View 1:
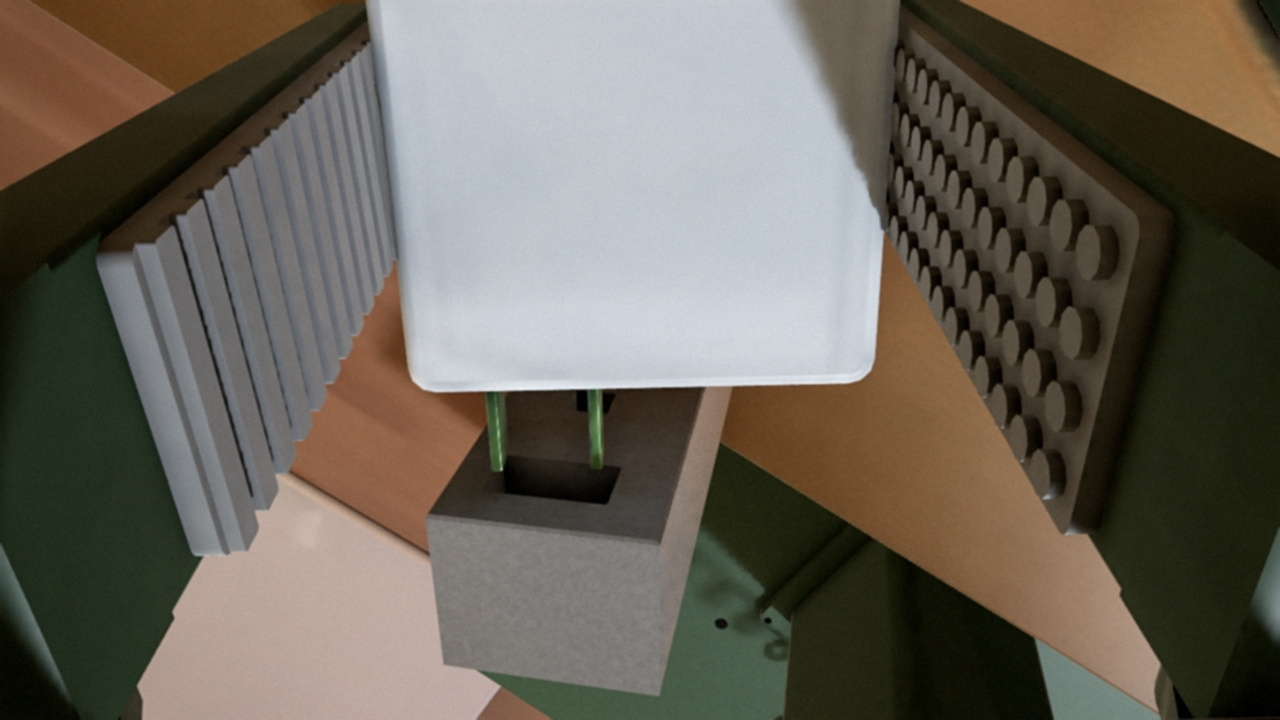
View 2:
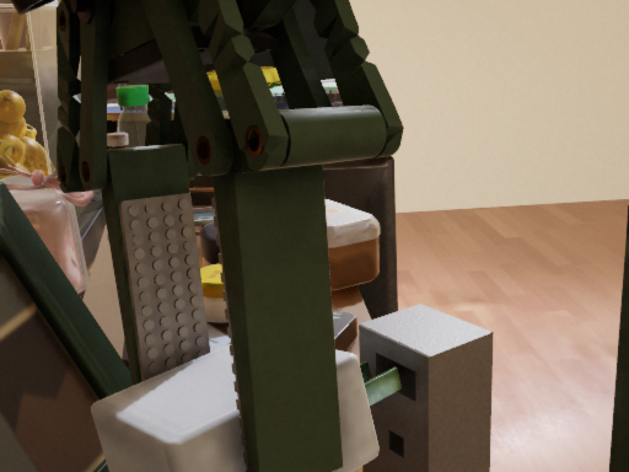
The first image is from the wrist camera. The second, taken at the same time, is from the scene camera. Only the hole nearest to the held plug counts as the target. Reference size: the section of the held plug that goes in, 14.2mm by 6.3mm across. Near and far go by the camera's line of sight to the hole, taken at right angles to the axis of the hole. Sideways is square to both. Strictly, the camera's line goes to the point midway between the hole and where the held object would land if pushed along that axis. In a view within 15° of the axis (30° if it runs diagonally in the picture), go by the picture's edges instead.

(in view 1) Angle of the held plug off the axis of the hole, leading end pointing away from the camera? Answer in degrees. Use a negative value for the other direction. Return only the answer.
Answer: -5
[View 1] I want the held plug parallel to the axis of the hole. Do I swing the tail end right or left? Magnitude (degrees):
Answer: 0 deg
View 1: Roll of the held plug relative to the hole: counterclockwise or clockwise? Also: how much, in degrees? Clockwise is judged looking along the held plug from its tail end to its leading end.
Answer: 12 deg counterclockwise
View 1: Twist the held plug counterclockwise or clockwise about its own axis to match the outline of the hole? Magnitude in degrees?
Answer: 12 deg clockwise
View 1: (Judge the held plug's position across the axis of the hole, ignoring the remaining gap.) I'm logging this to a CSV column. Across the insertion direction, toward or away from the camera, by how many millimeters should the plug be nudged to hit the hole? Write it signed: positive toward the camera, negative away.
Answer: -2.0
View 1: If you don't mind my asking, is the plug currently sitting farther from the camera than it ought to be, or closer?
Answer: closer
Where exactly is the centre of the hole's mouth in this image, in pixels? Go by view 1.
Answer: [553, 478]
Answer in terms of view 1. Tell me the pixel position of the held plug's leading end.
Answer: [548, 459]
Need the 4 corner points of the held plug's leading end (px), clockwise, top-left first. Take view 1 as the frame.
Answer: [497, 450], [603, 447], [602, 469], [491, 472]
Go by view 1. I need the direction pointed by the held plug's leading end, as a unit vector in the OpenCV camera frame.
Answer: [0.02, 0.93, 0.36]
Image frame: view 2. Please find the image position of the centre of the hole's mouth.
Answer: [395, 376]
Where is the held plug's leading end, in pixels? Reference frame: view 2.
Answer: [383, 374]
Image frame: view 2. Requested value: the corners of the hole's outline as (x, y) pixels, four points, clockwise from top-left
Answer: [375, 352], [415, 372], [415, 401], [376, 380]
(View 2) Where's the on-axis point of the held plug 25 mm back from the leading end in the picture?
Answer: [314, 410]
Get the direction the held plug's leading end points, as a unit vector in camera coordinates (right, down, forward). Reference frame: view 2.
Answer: [0.78, -0.28, 0.55]
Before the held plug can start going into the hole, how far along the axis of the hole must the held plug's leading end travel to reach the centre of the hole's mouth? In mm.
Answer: 4.3 mm
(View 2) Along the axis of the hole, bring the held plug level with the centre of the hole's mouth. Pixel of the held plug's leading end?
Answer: [394, 370]
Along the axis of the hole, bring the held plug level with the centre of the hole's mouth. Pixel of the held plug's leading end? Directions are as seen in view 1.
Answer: [550, 487]
